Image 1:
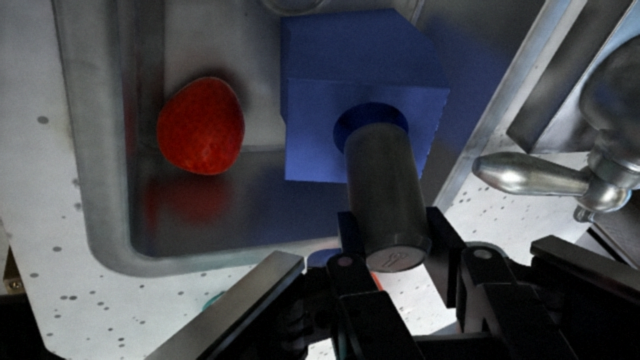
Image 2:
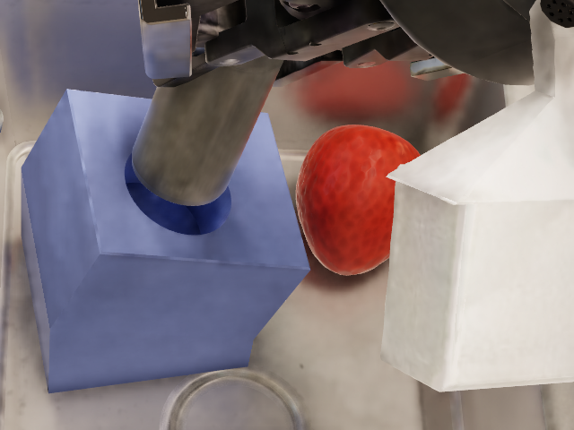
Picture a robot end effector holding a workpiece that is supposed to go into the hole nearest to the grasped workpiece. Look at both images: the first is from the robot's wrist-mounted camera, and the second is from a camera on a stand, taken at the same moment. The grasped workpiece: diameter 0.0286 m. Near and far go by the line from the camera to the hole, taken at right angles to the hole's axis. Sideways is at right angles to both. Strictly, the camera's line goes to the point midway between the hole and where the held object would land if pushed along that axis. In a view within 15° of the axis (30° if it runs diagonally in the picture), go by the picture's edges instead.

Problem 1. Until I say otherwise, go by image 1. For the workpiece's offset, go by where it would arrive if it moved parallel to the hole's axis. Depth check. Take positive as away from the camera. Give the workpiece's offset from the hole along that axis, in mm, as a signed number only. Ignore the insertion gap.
+2

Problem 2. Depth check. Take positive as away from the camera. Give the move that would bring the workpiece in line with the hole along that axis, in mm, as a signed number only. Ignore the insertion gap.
-2

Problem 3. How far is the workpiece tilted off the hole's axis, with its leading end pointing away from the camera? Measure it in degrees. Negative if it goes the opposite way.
-11

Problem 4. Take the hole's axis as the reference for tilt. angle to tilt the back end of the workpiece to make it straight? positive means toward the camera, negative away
+11°

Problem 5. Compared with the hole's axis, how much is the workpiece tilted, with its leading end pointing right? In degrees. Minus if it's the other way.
-1

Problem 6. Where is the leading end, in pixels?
(376, 143)

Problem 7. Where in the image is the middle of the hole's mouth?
(370, 133)

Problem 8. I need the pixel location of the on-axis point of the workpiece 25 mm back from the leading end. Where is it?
(384, 192)

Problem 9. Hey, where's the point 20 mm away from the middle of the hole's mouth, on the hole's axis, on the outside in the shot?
(374, 164)

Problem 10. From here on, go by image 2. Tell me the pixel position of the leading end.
(177, 172)

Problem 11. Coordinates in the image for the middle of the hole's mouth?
(178, 187)

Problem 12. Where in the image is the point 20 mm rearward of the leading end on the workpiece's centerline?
(200, 120)

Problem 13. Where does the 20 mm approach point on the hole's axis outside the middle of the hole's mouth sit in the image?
(207, 145)

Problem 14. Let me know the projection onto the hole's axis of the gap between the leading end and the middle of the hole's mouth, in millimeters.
5 mm

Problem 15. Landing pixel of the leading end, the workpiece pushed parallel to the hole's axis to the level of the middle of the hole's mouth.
(170, 183)

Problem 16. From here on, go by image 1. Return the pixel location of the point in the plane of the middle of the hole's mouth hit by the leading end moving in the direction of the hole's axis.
(375, 135)
